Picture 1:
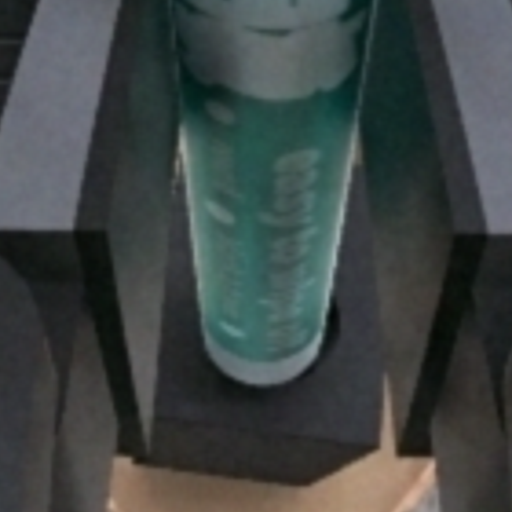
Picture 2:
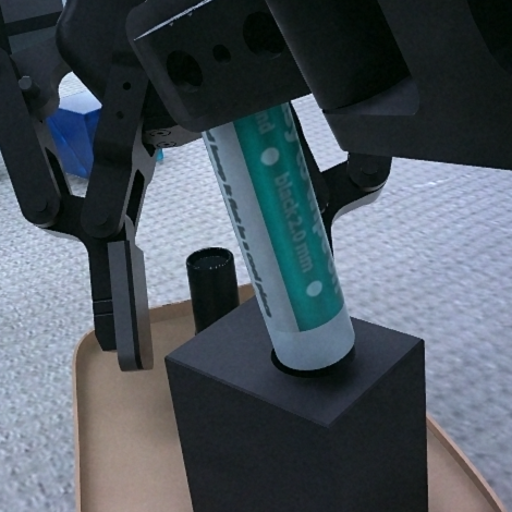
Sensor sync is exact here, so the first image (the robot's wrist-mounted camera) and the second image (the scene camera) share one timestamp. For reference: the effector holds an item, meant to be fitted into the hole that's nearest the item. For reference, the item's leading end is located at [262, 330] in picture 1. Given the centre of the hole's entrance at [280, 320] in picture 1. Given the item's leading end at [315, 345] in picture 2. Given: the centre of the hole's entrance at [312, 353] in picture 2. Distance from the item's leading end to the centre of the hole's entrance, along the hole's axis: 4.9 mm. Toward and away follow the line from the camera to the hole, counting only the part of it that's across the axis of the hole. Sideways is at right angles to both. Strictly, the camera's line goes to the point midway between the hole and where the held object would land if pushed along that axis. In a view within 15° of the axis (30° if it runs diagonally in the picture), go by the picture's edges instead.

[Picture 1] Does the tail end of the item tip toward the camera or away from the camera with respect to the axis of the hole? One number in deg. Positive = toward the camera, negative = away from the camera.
-1
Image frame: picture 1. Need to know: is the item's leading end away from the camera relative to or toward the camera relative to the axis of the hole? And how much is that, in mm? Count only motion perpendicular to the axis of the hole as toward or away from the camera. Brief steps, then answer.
Picture 1: bottom at [262, 330], hole at [280, 320]
Picture 2: bottom at [315, 345], hole at [312, 353]
Let g be the gap along the axis, d the offset away from picture 1's camera, and s the offset to the right in picture 1
s ≈ -1.4 mm
In picture 1 it looks -2.5 mm out along the axis: 0.33 g + 0.95 d + 0.01 s = -2.5
In picture 2 it looks 1.6 mm out along the axis: 0.83 g + 0.5 d + 0.25 s = 1.6
Solving: g = 5.0 mm, d = -4.3 mm
Final answer: toward, 4.3 mm
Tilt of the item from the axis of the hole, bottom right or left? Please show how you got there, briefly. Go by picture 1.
Bottom at [262, 330]
50 mm back along its center line: [268, 131]
If it were straight, that would be at [349, 185]
The difference has a component of 97.7 px left
At about 10.84 px/mm, that's 97.7 / 10.84 = 9.0 mm
Its tail end leans asin(9.0 / 50) = 10° that way, so its bottom points right
Final answer: right
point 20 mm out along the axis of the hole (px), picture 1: [307, 277]
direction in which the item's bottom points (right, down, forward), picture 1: [0.00, 0.41, 0.91]
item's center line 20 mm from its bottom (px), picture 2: [290, 265]
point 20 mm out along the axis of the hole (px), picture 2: [305, 271]
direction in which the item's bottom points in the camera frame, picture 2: [0.31, 0.83, 0.46]
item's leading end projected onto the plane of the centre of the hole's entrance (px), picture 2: [317, 364]
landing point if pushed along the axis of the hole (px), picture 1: [257, 339]
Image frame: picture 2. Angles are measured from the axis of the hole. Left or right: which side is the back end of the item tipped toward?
Left
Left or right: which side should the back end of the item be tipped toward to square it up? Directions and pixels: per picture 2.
Right
